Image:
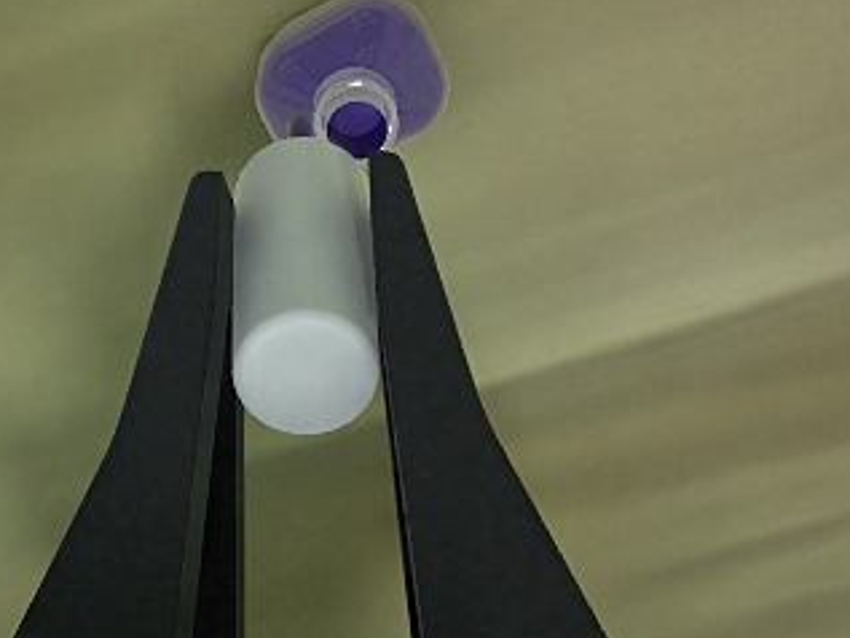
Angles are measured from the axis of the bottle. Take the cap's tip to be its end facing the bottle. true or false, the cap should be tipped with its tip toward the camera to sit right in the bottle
false

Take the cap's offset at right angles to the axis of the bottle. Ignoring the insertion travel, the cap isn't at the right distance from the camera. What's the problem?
It's too close to the camera.

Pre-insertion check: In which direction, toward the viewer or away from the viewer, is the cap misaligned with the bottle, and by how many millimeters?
Toward the viewer, 2.6 mm

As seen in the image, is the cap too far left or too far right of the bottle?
Too far left

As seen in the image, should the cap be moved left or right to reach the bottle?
Right
